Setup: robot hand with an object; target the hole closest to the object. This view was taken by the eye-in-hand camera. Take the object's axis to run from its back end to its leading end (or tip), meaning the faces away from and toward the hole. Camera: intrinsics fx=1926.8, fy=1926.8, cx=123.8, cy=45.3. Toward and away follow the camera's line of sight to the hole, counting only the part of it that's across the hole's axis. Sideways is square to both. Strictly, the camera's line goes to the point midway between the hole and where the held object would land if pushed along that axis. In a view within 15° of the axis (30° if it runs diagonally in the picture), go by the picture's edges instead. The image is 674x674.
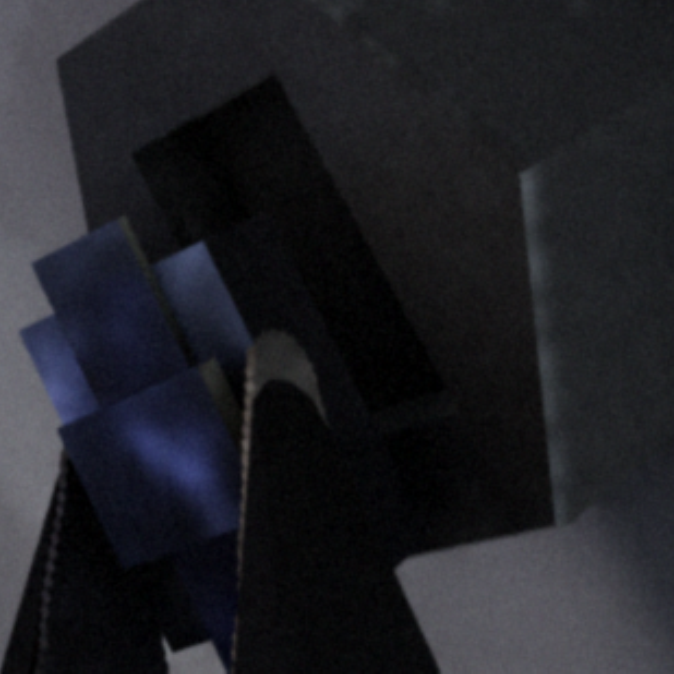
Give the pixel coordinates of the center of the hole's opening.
[284, 275]
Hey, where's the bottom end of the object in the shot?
[250, 411]
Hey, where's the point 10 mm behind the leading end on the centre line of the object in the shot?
[178, 458]
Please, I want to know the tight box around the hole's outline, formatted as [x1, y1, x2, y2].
[130, 70, 459, 460]
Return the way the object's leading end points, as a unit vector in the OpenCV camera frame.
[0.56, -0.18, 0.81]
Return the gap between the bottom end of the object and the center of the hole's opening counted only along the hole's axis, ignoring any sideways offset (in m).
0.004
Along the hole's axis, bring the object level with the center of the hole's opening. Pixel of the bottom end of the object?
[288, 386]
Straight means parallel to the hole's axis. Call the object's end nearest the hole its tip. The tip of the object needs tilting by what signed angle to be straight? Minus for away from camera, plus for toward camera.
+17.9°
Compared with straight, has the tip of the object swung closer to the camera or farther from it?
farther
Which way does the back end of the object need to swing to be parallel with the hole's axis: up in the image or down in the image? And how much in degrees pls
0.6 degrees down
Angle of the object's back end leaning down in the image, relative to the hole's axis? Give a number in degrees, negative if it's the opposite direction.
-0.6
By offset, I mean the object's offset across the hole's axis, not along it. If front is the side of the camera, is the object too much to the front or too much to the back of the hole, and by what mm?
Too much to the back, 7 mm.
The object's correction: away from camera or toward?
Toward the camera.
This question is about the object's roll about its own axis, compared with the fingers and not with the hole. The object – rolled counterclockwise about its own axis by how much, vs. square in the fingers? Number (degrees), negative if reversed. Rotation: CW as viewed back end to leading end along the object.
-1.0
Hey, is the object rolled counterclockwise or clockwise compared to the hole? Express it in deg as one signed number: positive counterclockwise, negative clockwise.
-0.4
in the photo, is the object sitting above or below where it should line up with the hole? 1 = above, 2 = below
2
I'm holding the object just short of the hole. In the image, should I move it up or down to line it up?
up
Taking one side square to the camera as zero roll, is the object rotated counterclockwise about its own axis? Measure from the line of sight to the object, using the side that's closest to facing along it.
No
